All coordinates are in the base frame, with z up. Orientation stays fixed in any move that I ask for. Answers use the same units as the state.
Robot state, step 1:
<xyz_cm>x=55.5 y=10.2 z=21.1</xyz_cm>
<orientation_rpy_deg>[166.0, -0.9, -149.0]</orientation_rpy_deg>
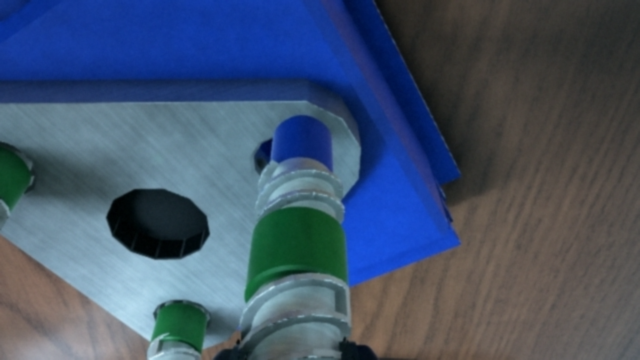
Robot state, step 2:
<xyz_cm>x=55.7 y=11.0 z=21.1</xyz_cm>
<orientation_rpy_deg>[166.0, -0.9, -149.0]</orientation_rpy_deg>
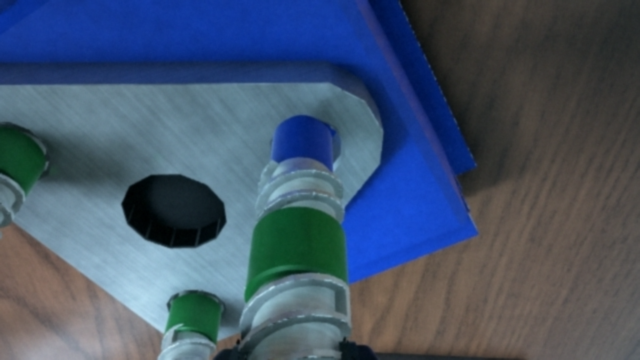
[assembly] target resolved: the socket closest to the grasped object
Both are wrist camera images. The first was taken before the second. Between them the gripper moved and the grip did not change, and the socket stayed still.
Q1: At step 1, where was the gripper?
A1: x=55.5 y=10.2 z=21.1
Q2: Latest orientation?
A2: [166.0, -0.9, -149.0]
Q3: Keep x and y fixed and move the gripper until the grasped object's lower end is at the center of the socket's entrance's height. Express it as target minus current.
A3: x=0.0 y=0.0 z=-1.3
